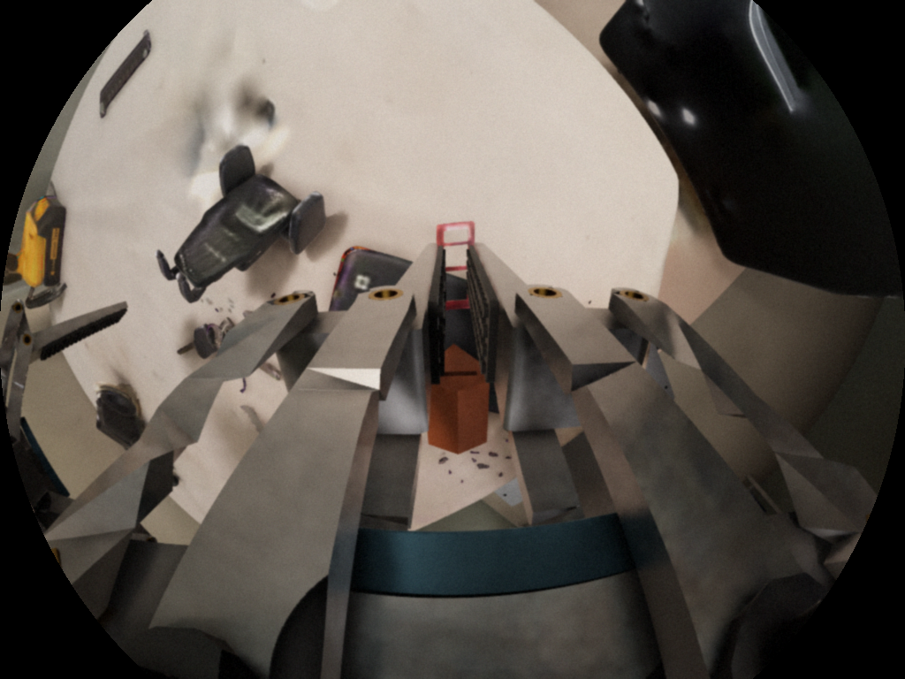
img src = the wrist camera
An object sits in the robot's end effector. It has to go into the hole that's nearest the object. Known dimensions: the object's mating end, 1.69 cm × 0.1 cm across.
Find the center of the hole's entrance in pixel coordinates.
(456, 373)
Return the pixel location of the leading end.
(455, 309)
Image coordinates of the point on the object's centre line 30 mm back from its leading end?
(453, 243)
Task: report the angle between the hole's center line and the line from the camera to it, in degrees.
64°
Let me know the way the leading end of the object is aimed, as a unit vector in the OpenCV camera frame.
[0.03, 0.88, 0.46]
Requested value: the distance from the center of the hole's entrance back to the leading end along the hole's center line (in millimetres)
34.0 mm
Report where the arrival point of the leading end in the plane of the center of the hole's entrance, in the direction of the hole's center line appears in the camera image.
(456, 376)
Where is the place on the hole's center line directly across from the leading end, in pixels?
(455, 307)
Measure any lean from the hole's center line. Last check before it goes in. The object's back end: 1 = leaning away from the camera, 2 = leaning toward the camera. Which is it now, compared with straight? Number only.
2
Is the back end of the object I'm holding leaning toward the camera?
Yes.
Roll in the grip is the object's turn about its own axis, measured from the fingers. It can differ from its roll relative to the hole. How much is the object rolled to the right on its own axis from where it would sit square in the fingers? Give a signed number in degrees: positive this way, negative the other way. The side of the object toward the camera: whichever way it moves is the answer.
7
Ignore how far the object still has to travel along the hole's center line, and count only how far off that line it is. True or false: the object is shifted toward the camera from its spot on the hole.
True
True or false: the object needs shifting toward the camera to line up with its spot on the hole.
False
